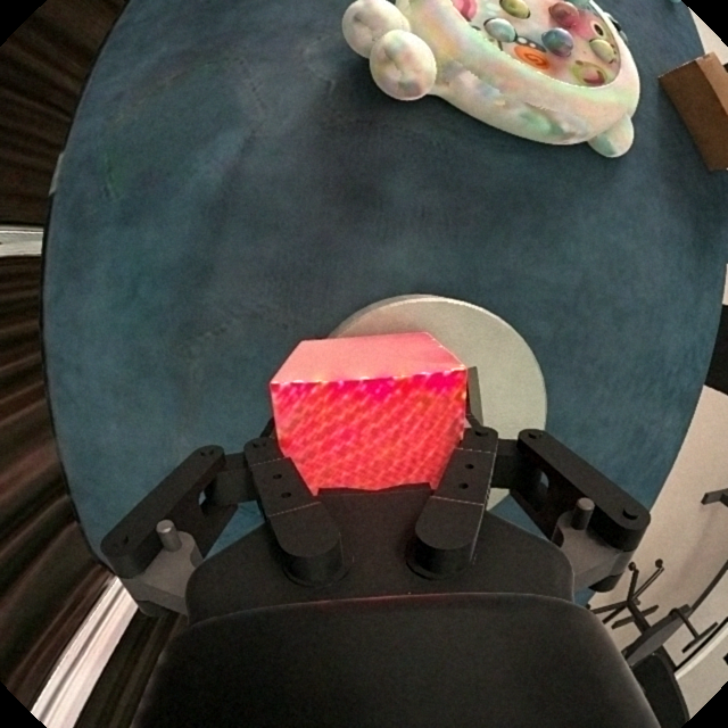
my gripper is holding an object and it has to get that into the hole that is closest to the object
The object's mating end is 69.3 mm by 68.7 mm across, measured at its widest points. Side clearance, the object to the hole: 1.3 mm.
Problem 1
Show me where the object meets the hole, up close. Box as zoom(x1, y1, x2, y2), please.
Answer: zoom(140, 200, 540, 600)
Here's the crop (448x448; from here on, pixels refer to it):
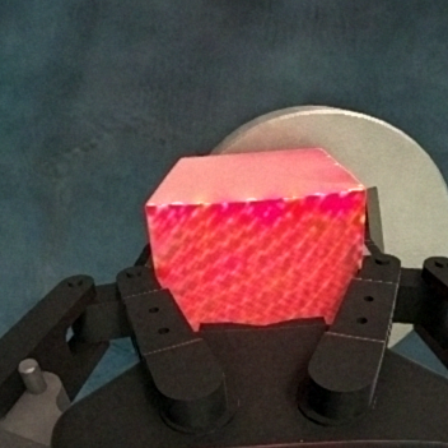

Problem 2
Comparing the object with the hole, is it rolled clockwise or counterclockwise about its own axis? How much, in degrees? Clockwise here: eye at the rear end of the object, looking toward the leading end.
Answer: 10° clockwise

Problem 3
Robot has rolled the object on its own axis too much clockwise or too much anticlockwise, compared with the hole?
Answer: clockwise

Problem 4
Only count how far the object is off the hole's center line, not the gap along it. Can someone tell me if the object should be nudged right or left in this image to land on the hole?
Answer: It should be nudged right.

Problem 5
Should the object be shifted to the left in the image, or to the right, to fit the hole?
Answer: It should be shifted to the right.

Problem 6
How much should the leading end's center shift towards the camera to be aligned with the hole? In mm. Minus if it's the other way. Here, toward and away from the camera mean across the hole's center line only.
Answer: -34.8

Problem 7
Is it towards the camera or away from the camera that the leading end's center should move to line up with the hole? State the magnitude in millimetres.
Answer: 34.8 mm away
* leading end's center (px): [254, 221]
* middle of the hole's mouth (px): [322, 265]
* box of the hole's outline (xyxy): [240, 185, 389, 332]
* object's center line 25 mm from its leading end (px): [255, 241]
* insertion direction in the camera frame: [-0.01, -0.25, 0.97]
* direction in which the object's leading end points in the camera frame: [-0.01, -0.26, 0.97]
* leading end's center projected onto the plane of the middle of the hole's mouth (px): [254, 220]
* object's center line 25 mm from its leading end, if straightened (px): [256, 241]
